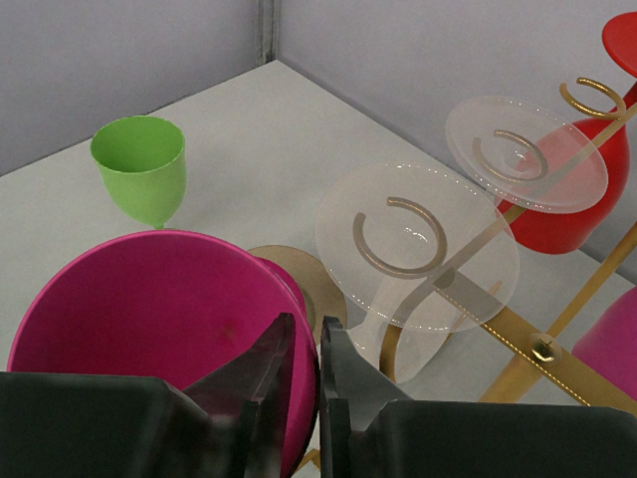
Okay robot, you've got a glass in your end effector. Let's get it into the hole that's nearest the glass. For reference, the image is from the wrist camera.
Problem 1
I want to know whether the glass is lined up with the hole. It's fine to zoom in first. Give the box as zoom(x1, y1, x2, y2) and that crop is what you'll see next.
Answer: zoom(80, 140, 380, 440)
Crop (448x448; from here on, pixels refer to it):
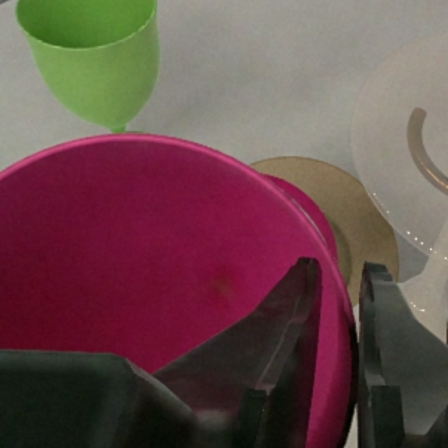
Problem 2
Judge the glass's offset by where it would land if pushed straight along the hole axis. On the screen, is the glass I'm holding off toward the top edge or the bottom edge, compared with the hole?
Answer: top
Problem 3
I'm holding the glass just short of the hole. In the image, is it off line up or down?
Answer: up
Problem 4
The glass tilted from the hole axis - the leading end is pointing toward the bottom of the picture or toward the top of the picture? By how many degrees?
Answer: 2° up
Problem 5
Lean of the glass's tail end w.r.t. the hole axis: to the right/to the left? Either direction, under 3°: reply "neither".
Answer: neither
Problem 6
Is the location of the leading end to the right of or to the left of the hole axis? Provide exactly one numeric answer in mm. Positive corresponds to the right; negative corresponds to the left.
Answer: -5
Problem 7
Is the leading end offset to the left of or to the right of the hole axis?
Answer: Left
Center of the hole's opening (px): [289, 265]
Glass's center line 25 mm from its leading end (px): [237, 270]
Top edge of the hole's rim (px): [290, 203]
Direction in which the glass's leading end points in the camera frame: [-0.02, 0.06, 1.00]
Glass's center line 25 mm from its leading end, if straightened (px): [236, 269]
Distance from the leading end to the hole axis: 14 mm
